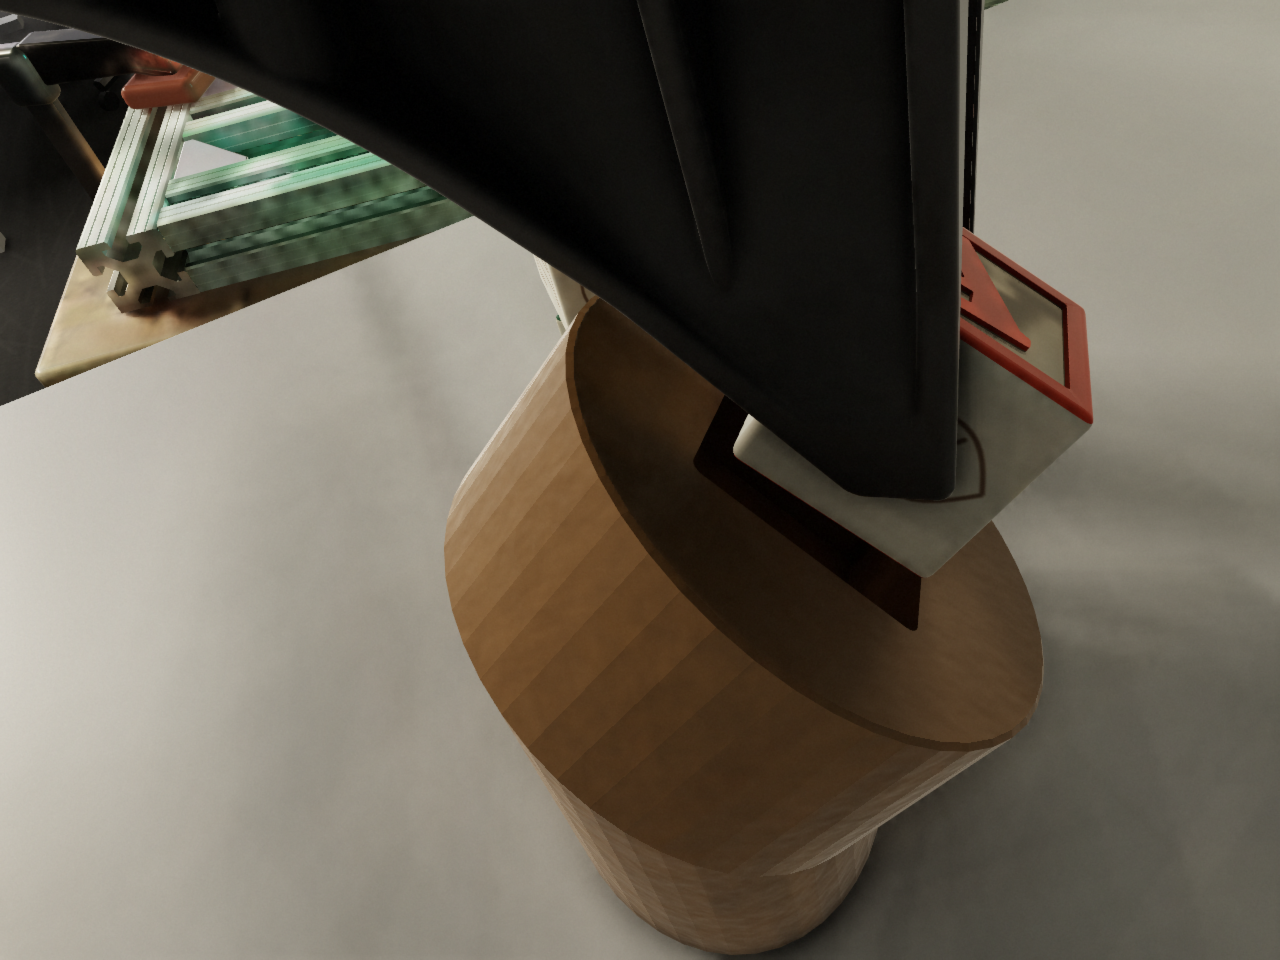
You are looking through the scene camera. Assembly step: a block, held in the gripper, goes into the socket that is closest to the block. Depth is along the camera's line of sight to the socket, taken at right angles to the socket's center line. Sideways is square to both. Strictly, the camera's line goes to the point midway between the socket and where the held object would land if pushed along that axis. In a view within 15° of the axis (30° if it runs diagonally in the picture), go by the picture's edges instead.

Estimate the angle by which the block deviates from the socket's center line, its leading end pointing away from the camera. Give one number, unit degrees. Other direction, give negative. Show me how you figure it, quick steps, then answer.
If it were straight, the block would be seen about 65° from end-on
It's seen about 59° from end-on
Its back end leans 65 - 59 = 6° nearer to the camera, so its leading end points further from the camera
Final answer: 6
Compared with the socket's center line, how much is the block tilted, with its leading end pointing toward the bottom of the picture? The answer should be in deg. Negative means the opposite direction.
3
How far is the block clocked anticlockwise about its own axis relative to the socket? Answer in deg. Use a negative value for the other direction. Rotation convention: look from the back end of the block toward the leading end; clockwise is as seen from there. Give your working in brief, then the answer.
Across its leading end, its midline runs from (752, 397) to (936, 517)
Matched to the socket, that would run from (753, 397) to (936, 518)
So it's rolled about 0°
Final answer: 0
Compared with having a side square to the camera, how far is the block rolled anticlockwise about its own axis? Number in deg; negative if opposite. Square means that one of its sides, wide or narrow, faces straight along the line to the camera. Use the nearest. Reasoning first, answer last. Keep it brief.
Across its leading end, its midline runs from (752, 397) to (936, 517)
Square to the camera, that would run from (761, 386) to (931, 531)
So it's rolled about 14° anticlockwise
Final answer: 14
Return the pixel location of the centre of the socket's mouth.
(823, 481)
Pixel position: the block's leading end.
(845, 458)
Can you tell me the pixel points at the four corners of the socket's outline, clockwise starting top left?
(743, 352), (927, 493), (918, 636), (690, 465)
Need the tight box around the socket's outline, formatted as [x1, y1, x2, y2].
[690, 352, 927, 636]
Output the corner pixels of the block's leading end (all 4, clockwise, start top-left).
(774, 347), (943, 458), (927, 586), (726, 457)
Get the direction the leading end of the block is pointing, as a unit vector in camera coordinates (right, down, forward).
[-0.45, 0.63, 0.63]
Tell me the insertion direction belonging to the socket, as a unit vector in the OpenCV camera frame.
[-0.54, 0.64, 0.55]
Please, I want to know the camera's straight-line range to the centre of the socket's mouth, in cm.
14.4 cm
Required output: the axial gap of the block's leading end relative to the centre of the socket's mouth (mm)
4.8 mm
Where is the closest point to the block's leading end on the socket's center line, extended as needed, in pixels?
(845, 459)
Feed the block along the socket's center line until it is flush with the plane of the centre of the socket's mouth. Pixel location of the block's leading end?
(822, 480)
